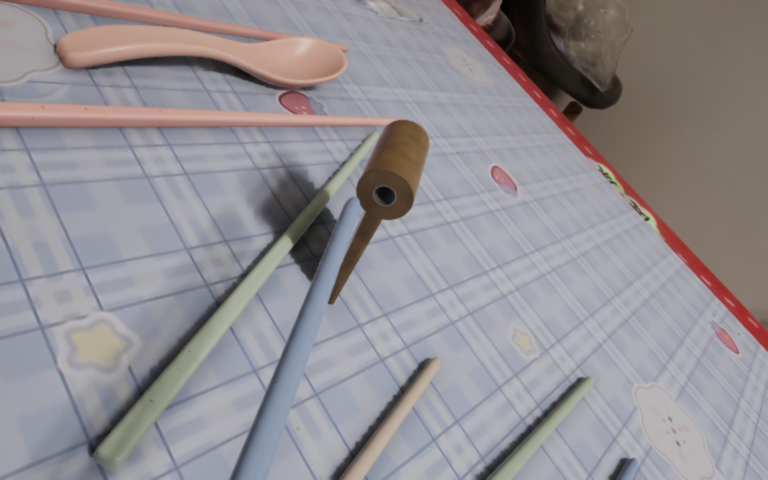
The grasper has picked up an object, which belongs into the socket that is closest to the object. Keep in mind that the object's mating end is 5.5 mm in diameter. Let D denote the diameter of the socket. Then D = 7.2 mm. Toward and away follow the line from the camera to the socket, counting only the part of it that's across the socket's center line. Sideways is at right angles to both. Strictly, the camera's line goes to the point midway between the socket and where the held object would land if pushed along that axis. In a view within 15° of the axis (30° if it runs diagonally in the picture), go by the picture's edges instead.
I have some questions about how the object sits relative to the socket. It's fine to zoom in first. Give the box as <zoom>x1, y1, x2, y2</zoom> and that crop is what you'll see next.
<zoom>280, 150, 410, 280</zoom>
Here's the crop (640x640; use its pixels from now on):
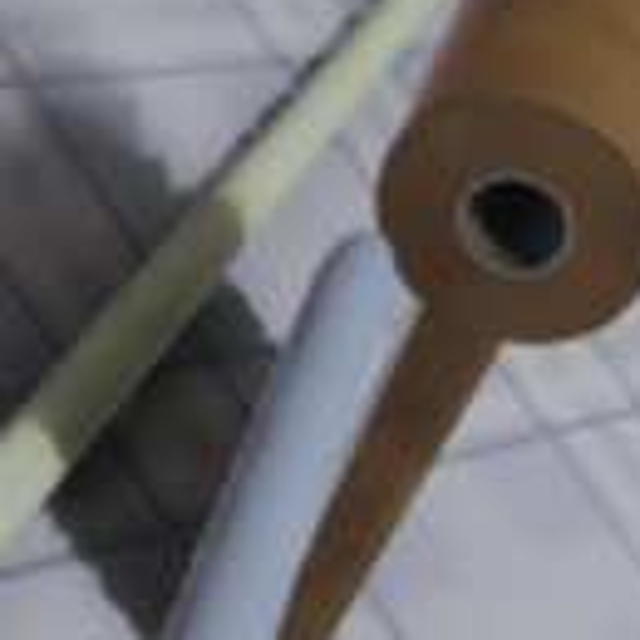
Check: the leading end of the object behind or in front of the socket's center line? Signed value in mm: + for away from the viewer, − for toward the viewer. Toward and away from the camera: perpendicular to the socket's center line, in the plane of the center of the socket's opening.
0
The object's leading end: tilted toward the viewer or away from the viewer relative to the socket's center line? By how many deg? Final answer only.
0°
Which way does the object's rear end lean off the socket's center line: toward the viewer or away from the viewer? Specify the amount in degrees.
0°
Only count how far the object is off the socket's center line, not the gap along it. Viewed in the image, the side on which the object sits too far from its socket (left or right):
Left
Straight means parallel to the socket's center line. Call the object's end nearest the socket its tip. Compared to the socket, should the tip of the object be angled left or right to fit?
Right.
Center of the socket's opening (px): [515, 225]
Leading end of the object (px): [371, 238]
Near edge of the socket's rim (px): [533, 183]
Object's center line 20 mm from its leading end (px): [301, 422]
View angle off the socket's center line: 34°
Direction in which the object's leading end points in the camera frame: [0.16, -0.60, 0.78]
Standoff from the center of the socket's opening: 8 mm
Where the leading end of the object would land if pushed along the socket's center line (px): [401, 174]
